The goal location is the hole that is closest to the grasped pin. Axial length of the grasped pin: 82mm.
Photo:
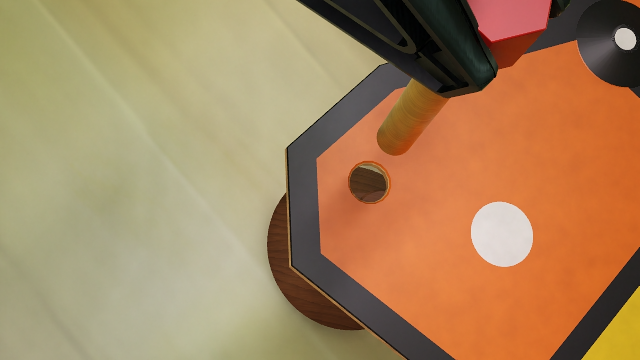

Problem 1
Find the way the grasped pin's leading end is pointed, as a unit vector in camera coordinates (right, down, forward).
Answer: [-0.13, 0.23, 0.96]

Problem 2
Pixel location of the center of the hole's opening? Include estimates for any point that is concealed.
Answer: (369, 182)

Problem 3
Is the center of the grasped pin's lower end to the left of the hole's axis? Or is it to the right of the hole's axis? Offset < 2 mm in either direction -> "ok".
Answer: ok

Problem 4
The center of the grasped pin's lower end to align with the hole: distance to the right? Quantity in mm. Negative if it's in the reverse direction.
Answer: 0.0

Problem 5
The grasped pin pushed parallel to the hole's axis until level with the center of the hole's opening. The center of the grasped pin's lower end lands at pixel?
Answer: (369, 163)

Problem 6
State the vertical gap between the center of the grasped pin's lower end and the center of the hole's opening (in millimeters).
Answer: 20.8 mm

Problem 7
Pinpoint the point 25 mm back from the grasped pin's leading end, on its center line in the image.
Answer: (417, 106)

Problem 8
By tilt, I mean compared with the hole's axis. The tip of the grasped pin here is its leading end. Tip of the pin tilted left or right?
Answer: Right

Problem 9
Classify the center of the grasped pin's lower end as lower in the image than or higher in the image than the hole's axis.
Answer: higher

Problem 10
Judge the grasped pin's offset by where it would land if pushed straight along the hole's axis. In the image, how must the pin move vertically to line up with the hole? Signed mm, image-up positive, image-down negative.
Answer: -4.7 mm

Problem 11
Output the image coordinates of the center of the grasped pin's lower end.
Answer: (393, 139)

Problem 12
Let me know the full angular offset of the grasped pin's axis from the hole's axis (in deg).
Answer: 5°
